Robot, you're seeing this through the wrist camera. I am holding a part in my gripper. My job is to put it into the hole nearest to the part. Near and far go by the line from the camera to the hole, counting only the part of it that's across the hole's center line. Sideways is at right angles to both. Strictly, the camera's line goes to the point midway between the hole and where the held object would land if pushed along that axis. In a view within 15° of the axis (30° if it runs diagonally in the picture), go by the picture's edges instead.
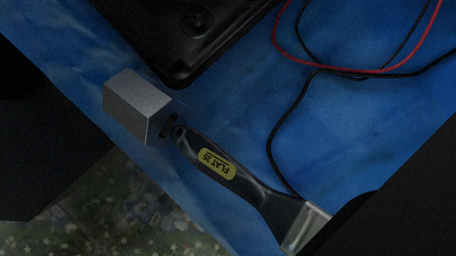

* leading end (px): [173, 130]
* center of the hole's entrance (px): [168, 125]
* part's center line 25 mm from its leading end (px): [192, 144]
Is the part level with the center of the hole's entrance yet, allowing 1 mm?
yes
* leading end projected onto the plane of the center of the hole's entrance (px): [172, 129]
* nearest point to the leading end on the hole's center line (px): [169, 126]
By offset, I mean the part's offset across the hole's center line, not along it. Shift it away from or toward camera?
Toward
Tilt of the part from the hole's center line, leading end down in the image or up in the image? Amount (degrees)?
0°
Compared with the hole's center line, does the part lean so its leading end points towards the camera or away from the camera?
away
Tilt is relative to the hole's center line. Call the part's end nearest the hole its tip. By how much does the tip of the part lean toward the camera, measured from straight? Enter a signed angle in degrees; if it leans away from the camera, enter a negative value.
-15°
